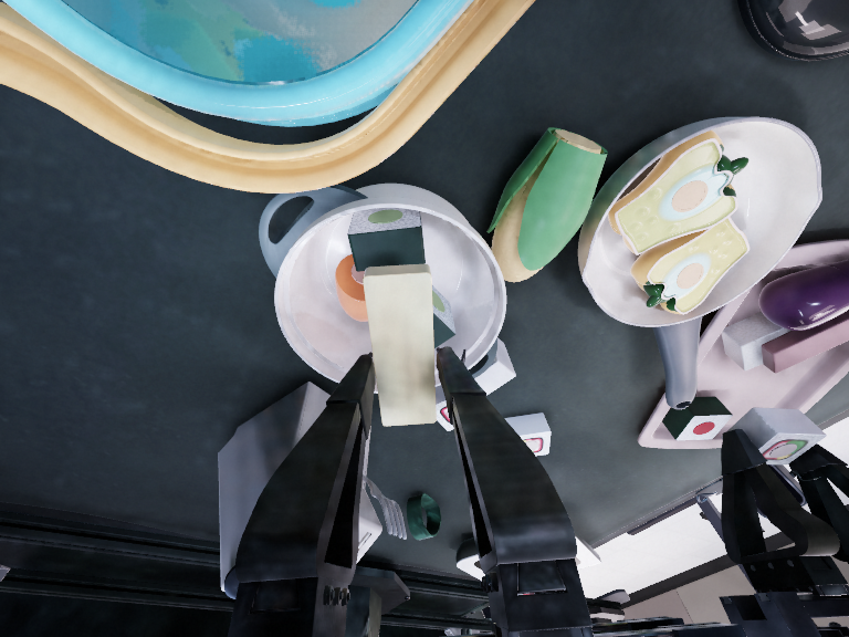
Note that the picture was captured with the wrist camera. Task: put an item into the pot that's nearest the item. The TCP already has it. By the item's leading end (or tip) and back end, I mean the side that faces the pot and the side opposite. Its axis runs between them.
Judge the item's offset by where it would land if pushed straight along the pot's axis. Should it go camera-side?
No.

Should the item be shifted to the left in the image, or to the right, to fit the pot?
It should be shifted to the left.

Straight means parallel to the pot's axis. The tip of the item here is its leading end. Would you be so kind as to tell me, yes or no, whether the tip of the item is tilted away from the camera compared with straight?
Yes
